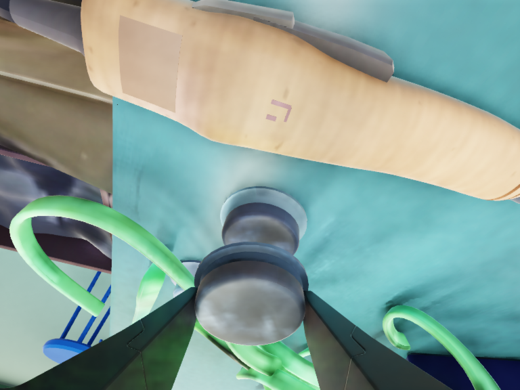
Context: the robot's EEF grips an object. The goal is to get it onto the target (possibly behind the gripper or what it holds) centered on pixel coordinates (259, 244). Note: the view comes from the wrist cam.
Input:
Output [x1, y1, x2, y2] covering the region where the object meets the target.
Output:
[150, 140, 340, 330]
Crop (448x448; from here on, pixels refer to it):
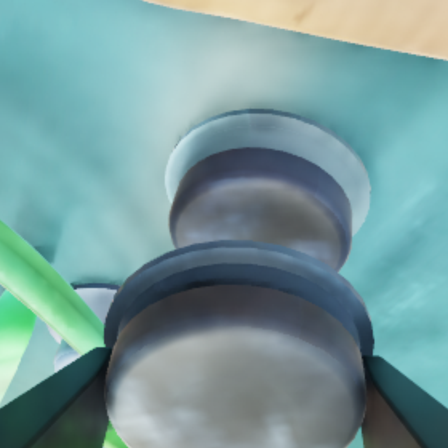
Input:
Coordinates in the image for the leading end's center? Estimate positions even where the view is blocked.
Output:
(239, 338)
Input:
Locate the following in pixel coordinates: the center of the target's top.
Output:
(257, 246)
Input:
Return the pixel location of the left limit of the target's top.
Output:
(168, 230)
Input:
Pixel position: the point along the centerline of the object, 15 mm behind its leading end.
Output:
(235, 400)
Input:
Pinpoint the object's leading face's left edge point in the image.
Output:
(106, 323)
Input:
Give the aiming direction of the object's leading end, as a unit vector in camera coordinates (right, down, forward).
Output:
[0.02, -0.53, 0.85]
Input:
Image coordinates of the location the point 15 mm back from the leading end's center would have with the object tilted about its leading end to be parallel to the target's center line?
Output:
(227, 406)
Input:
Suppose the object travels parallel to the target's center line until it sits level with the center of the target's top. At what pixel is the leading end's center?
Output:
(257, 234)
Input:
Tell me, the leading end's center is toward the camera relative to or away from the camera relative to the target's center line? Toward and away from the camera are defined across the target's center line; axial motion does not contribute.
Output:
toward
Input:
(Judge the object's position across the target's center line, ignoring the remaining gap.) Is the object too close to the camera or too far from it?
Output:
Too close
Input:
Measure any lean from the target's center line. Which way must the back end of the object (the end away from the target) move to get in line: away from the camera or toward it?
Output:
Away from the camera
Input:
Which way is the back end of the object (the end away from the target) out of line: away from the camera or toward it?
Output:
Toward it
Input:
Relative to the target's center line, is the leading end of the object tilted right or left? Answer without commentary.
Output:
left
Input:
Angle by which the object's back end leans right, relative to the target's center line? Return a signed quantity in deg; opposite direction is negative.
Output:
5
